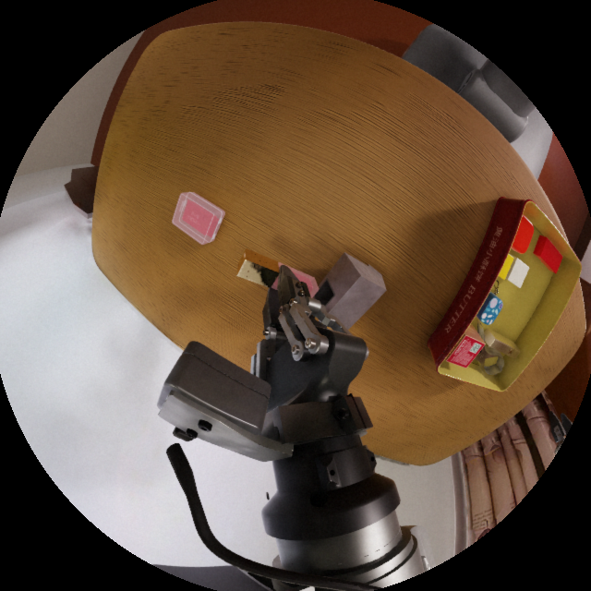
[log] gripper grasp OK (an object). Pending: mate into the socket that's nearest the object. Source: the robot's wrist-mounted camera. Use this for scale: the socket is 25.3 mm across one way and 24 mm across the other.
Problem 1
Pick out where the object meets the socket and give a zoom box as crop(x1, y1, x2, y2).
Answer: crop(260, 240, 380, 360)
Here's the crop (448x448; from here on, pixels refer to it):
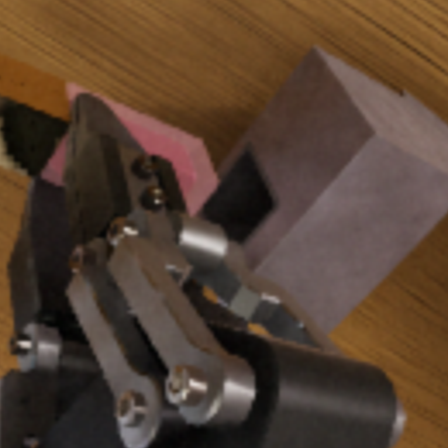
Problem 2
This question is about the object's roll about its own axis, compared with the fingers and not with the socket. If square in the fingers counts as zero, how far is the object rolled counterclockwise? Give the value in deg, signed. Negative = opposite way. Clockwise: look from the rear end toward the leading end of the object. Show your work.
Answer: Across its leading end, its midline runs from (173, 209) to (212, 160)
Square in the fingers, that would run from (173, 209) to (212, 161)
So it's rolled about 0°
Final answer: 0
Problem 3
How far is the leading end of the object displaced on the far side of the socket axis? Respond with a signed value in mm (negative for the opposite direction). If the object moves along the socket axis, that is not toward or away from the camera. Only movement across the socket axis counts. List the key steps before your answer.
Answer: Leading end at (192, 185), socket at (236, 205)
Gap along the axis ≈ 9.4 mm
Pushed straight in, it lands at (218, 195)
Its miss has a component of 20.2 px to the far side
Scale that way ≈ 1.93 px/mm
Offset = 20.2 / 1.93 = 10.5 mm
Final answer: +10.5
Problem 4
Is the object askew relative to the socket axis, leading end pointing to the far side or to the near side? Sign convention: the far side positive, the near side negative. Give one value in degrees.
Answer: -1
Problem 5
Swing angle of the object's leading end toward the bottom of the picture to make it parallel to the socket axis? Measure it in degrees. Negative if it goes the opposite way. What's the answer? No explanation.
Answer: -1
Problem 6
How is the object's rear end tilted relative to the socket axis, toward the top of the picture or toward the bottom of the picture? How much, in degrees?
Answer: up, 1°
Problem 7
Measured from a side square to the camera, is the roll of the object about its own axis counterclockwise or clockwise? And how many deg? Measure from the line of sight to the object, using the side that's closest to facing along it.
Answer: clockwise, 30°
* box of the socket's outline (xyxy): [201, 147, 275, 265]
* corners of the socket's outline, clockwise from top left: (248, 147), (275, 205), (223, 265), (201, 206)
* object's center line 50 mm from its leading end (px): (37, 123)
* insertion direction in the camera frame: [0.84, 0.30, 0.46]
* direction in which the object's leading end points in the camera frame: [0.84, 0.31, 0.45]
